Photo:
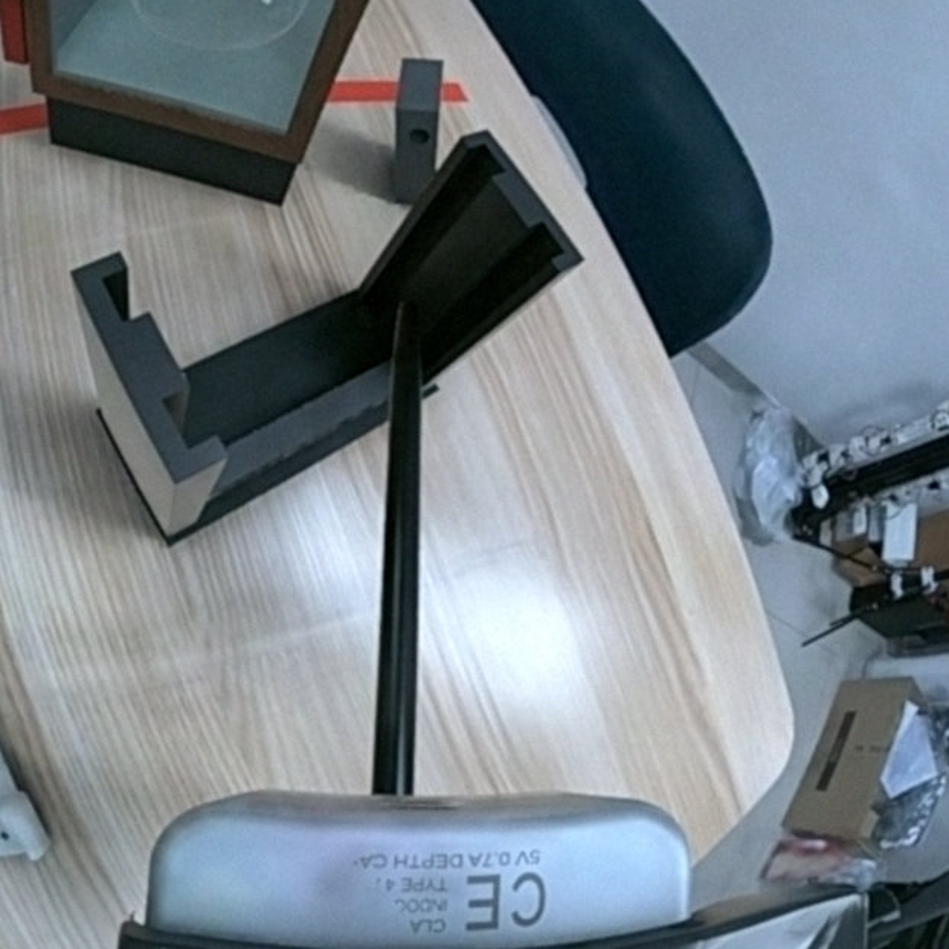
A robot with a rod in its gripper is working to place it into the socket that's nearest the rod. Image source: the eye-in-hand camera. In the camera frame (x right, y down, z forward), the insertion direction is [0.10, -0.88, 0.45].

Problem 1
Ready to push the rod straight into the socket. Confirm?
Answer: No. Tilt the rod's rear end 3 deg left and 14 deg away from the camera, pivoting on its leading end. Shift the rod 3 mm left and 6 mm away from the camera. Then push it straight in.
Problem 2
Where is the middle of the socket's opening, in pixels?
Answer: (418, 136)
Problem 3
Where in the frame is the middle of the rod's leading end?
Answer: (408, 303)
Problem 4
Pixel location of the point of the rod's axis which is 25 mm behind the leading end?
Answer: (407, 351)
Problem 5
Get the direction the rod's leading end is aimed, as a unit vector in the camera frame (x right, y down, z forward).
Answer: [0.04, -0.76, 0.65]
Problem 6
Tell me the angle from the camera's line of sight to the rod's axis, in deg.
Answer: 46
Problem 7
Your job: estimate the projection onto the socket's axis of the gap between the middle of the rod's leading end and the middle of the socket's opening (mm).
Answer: 102
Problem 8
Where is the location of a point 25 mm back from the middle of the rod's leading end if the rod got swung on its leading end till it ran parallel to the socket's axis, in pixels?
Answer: (402, 359)
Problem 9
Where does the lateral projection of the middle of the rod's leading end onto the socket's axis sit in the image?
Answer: (399, 310)
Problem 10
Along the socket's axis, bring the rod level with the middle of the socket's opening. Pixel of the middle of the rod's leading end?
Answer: (426, 128)
